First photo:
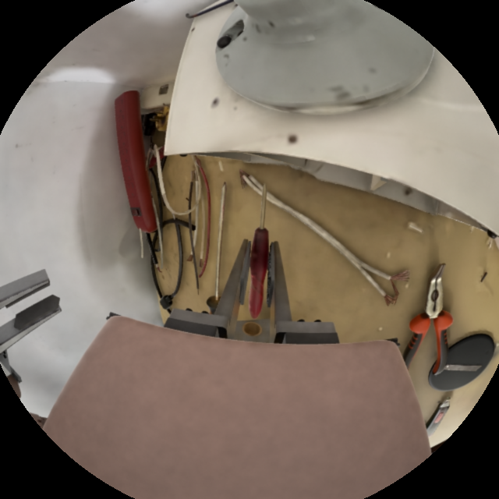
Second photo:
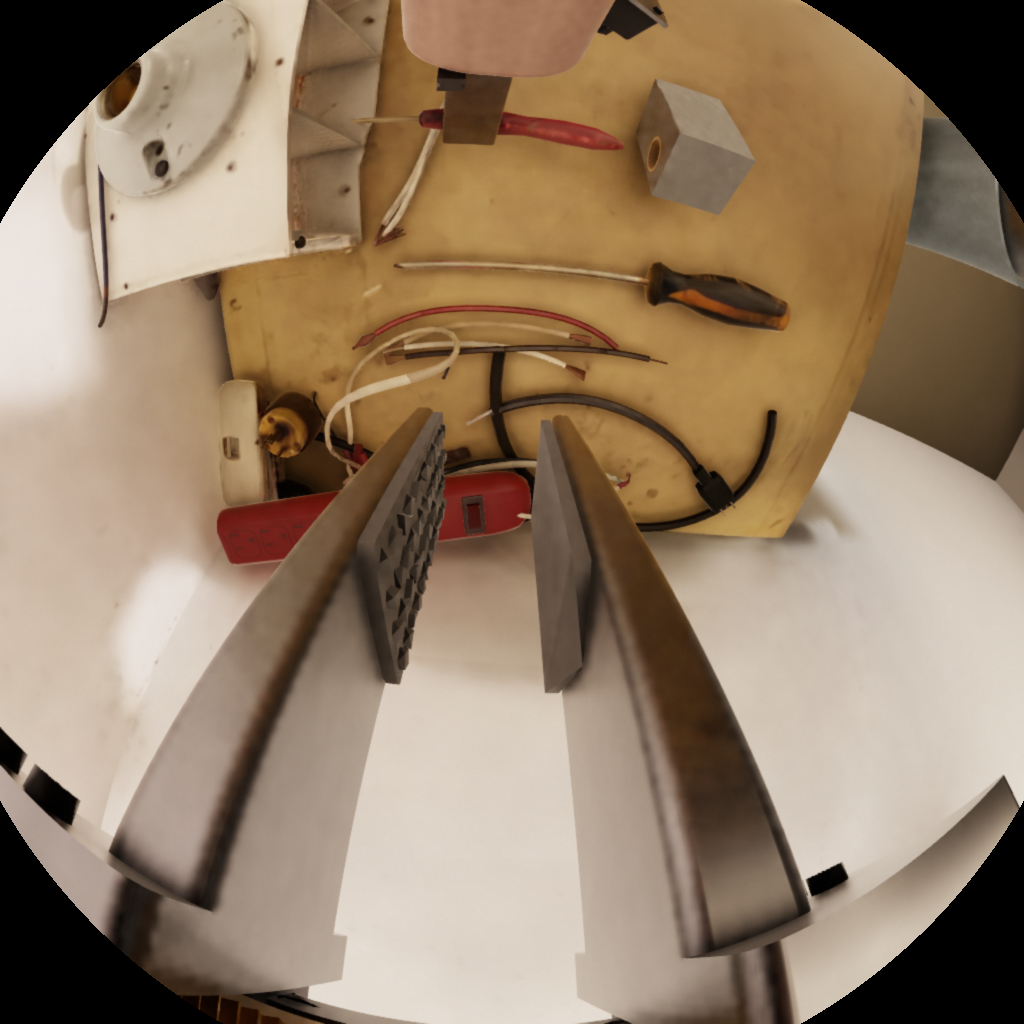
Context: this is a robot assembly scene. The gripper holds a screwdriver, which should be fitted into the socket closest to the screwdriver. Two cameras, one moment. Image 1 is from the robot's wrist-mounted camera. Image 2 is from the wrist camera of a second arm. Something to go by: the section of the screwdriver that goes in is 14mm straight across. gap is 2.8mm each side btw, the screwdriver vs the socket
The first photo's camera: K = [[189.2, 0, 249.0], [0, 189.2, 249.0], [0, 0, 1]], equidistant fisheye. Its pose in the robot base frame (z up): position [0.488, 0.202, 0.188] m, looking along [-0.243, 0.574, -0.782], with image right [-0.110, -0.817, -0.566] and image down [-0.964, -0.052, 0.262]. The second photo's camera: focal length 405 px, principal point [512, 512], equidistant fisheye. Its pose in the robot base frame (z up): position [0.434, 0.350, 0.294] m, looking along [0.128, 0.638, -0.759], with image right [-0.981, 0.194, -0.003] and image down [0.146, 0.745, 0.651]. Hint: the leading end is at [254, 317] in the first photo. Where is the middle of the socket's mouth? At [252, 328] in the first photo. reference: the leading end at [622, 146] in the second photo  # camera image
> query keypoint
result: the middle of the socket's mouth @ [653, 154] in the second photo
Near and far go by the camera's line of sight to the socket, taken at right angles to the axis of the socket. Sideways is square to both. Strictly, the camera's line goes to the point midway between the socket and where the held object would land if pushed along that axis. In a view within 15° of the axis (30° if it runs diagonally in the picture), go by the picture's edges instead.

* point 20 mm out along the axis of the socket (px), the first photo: [254, 316]
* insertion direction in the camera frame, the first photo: [-0.12, 0.91, 0.39]
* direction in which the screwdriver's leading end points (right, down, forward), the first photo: [-0.03, 0.85, 0.53]
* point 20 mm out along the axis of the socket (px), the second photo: [619, 145]
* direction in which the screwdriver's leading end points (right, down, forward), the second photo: [0.98, -0.04, 0.20]
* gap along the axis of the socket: 1.83 cm
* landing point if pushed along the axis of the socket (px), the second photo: [653, 153]
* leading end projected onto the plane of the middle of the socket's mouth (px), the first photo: [252, 328]

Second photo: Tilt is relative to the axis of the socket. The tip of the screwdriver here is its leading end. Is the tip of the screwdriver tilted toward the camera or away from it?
away

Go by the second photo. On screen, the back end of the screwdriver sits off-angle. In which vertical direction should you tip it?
Down

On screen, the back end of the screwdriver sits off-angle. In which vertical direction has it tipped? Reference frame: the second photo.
Up

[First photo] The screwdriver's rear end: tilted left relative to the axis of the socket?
yes

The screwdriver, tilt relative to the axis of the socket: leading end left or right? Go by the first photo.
right
